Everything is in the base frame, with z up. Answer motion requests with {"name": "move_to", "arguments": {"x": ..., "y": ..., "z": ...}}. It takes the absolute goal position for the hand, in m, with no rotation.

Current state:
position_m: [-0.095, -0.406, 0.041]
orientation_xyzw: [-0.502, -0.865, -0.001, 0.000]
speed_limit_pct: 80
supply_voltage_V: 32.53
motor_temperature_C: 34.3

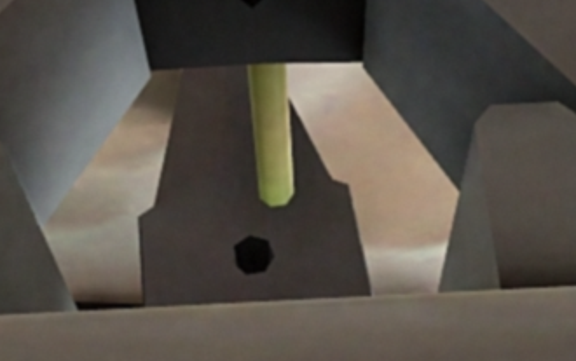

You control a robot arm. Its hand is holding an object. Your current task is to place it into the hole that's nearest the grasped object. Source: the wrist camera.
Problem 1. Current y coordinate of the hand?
-0.406
